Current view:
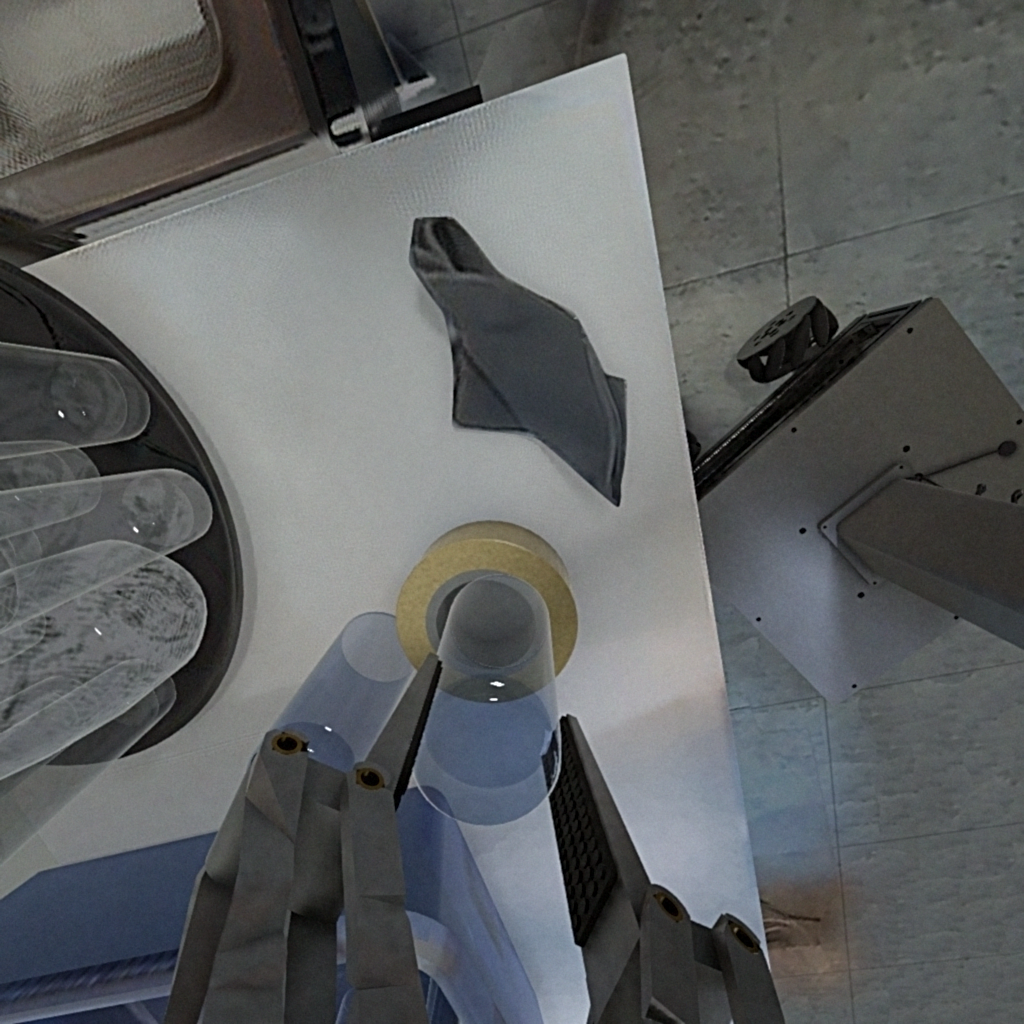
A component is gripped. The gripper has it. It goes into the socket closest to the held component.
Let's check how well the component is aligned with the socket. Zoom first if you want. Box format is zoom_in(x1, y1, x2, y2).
zoom_in(210, 530, 660, 980)
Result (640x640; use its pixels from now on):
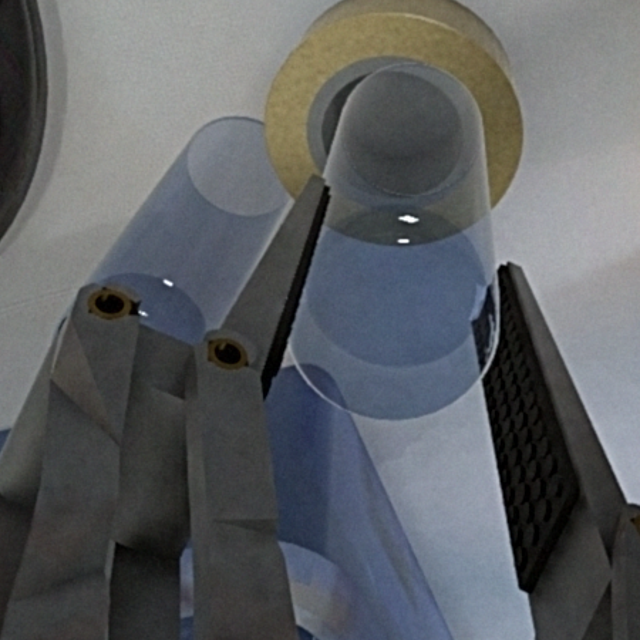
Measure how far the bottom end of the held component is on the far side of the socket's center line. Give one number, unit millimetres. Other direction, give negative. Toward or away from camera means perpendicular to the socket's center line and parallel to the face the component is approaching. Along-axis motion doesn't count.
-7
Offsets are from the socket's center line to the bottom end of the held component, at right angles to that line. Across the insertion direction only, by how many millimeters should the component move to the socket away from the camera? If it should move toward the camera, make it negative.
+7 mm
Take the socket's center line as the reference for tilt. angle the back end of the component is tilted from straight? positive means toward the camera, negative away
+7°
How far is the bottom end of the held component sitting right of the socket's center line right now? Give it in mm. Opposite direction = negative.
8
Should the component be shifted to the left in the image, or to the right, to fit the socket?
It should be shifted to the left.
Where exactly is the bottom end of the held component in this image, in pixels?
[411, 130]
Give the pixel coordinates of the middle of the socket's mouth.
[392, 136]
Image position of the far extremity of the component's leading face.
[399, 195]
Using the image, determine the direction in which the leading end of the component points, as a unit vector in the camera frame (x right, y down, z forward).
[0.01, -0.15, 0.99]
